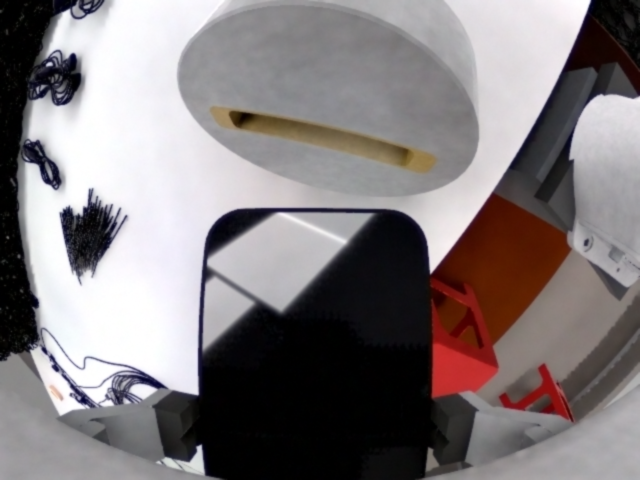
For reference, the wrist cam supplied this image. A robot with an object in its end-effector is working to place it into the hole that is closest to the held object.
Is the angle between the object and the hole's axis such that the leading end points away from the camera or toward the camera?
away

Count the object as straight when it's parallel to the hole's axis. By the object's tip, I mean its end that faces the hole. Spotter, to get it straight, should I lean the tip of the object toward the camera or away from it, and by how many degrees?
Toward the camera, 8°

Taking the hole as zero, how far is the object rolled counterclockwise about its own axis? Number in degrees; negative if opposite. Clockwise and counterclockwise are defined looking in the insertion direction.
0

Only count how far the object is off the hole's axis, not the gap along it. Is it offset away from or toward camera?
Toward

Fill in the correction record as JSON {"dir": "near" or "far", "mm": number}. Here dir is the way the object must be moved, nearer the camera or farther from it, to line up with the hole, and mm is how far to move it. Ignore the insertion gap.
{"dir": "far", "mm": 7.3}

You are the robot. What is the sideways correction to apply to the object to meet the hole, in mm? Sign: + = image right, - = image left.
-7.4 mm

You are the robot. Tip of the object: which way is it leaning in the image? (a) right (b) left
b

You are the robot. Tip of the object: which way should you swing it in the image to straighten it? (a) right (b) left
a
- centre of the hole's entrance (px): (317, 135)
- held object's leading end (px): (316, 211)
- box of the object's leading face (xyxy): [227, 206, 405, 217]
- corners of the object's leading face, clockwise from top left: (227, 206), (405, 207), (398, 217), (235, 216)
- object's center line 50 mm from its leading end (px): (314, 369)
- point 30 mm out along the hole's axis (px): (295, 205)
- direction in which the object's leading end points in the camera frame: [0.01, -0.96, 0.28]
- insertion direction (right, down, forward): [0.26, -0.95, 0.18]
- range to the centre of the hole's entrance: 11.2 cm
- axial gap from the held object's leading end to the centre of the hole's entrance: 31.8 mm
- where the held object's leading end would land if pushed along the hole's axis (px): (339, 131)
